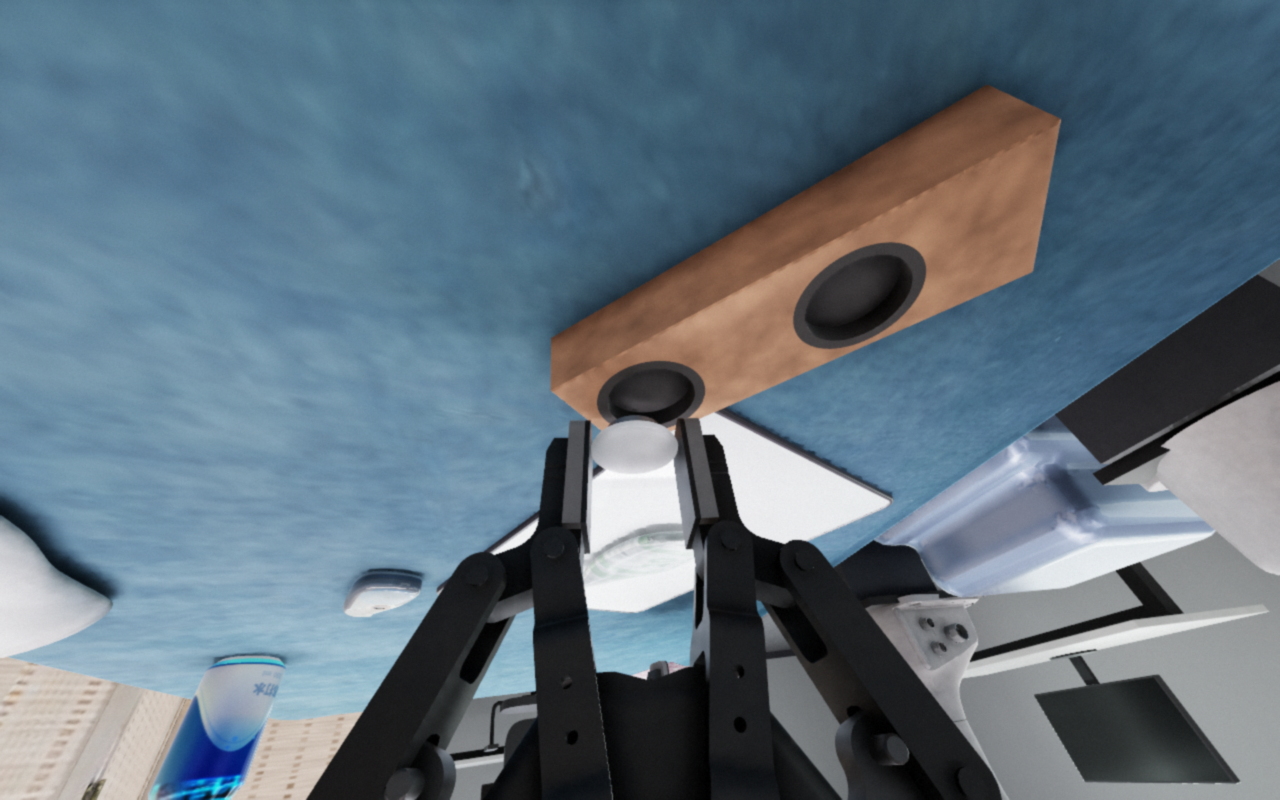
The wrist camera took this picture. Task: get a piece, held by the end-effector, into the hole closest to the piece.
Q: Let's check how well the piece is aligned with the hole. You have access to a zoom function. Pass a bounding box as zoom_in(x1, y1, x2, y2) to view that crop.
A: zoom_in(520, 260, 750, 490)
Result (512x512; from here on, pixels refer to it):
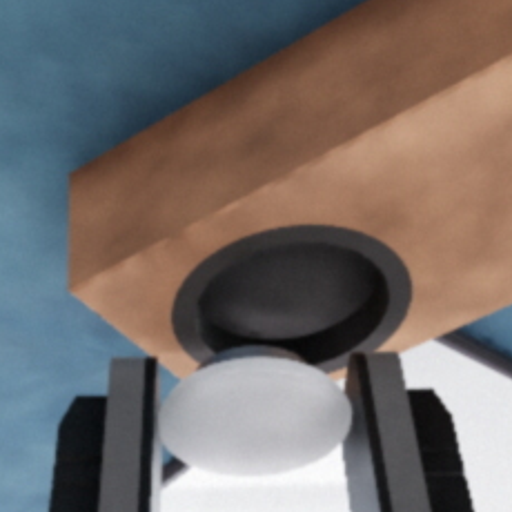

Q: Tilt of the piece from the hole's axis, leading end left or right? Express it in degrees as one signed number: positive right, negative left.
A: 4.0

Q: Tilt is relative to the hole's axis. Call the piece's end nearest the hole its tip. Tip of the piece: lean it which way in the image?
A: Left

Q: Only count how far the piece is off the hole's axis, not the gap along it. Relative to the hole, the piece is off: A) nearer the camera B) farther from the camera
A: A

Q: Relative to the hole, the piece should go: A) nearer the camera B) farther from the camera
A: B

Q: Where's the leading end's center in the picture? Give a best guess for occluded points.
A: (252, 382)

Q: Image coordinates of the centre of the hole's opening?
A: (292, 311)

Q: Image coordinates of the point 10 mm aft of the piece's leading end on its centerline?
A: (255, 437)

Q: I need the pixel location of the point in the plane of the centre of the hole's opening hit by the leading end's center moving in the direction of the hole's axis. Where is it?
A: (243, 314)

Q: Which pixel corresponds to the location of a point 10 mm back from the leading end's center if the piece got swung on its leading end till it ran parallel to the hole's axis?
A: (260, 436)
